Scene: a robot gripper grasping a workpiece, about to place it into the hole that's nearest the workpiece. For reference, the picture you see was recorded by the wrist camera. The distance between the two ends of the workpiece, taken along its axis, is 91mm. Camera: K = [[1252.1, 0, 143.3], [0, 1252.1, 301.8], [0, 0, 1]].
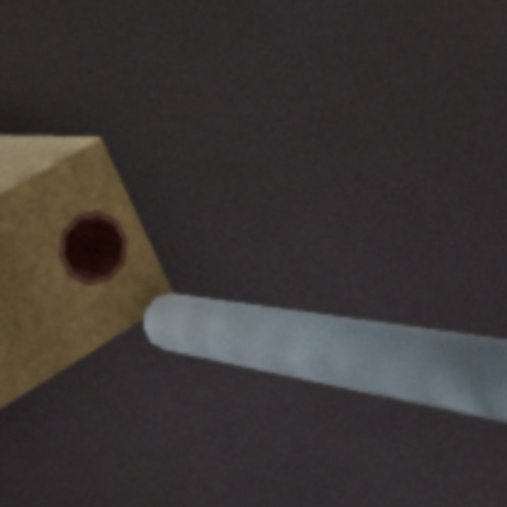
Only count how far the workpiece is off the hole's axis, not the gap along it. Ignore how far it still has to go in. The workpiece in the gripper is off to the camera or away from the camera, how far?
Away from the camera, 10.4 mm.

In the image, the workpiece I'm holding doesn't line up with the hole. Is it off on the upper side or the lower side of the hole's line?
lower

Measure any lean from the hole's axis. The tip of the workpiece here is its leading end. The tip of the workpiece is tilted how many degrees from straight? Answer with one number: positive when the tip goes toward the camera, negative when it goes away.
+4°

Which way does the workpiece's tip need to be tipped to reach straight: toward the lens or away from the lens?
Away from the lens, by 4°.

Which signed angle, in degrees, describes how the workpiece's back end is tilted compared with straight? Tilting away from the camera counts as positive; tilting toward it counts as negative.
+4°

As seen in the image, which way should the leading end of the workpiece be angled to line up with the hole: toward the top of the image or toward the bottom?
top

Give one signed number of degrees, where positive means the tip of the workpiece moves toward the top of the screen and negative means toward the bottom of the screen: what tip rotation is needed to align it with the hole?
4
